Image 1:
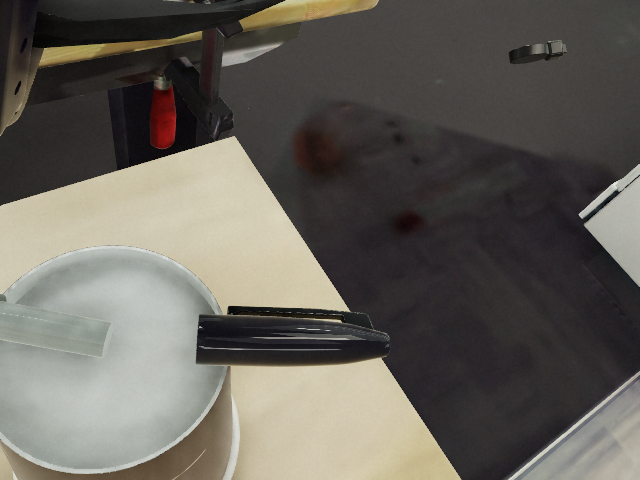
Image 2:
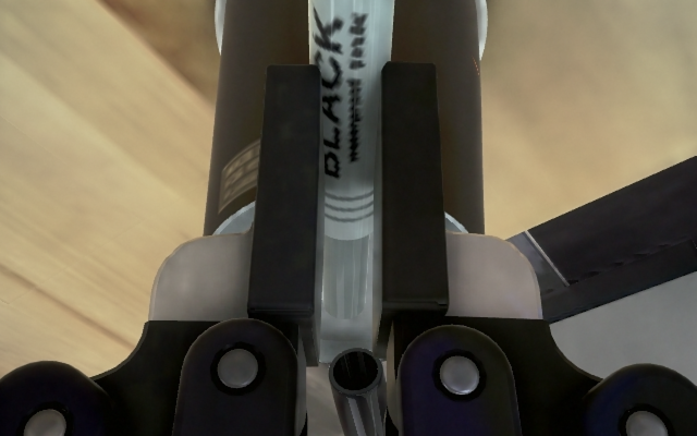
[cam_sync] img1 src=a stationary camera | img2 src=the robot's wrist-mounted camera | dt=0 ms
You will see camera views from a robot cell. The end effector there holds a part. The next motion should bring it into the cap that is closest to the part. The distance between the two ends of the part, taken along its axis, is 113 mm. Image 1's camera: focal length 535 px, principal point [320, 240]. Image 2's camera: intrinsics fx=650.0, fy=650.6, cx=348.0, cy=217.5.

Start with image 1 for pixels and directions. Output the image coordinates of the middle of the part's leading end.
[107, 340]
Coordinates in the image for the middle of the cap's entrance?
[196, 339]
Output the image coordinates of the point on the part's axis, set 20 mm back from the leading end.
[23, 324]
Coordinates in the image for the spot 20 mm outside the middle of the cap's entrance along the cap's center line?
[113, 336]
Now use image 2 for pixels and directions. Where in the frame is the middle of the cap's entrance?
[355, 370]
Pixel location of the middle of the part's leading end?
[344, 301]
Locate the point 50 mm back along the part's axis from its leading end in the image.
[348, 110]
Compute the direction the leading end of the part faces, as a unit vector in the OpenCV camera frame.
[-0.02, 0.68, 0.74]
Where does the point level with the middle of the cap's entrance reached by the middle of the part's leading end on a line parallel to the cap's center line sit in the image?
[356, 359]
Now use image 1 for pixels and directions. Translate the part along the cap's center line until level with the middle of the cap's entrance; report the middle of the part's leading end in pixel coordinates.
[196, 342]
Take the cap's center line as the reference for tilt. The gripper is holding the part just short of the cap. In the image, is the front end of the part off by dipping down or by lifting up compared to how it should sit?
down
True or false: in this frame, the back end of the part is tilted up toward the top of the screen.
True
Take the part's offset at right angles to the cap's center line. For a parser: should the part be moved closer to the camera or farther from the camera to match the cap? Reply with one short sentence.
It should be moved closer to the camera.
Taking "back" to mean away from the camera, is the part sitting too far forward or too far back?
too far back
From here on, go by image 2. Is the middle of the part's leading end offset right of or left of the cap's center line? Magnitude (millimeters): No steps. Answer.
Right, 0.8 mm
